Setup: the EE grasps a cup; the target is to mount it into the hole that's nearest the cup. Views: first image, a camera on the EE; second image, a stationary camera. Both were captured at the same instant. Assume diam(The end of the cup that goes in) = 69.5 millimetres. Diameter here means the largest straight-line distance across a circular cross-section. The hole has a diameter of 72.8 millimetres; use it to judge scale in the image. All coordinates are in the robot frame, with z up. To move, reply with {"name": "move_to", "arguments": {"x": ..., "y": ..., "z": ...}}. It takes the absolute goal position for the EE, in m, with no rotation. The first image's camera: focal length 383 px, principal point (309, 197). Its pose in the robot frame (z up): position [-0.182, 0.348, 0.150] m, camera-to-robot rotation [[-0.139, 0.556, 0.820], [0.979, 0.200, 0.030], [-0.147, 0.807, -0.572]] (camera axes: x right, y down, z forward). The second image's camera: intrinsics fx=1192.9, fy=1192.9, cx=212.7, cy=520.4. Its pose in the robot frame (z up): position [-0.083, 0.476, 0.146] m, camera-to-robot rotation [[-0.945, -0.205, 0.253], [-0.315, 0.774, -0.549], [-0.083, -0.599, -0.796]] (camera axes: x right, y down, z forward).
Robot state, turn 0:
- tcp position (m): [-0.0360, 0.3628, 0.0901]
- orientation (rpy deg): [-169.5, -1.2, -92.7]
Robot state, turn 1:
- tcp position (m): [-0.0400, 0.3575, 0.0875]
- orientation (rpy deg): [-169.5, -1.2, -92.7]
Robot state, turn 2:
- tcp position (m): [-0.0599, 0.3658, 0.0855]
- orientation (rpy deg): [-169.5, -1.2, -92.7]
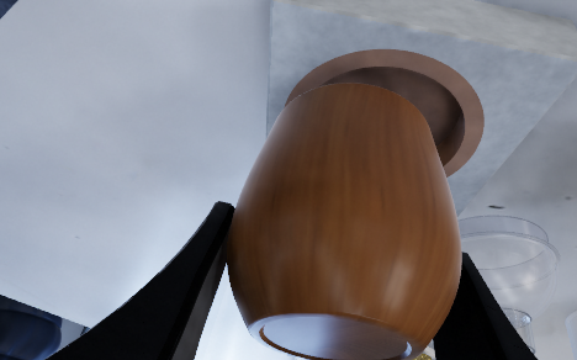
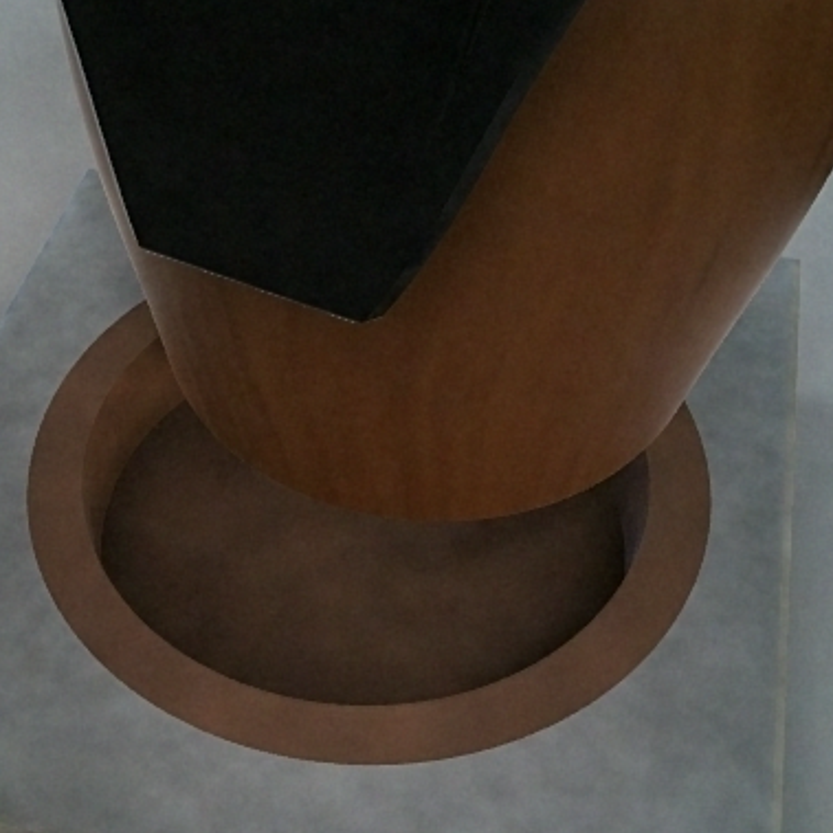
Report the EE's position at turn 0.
[-0.0360, 0.3628, 0.0901]

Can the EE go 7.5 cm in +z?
{"name": "move_to", "arguments": {"x": -0.0599, "y": 0.3658, "z": 0.1605}}
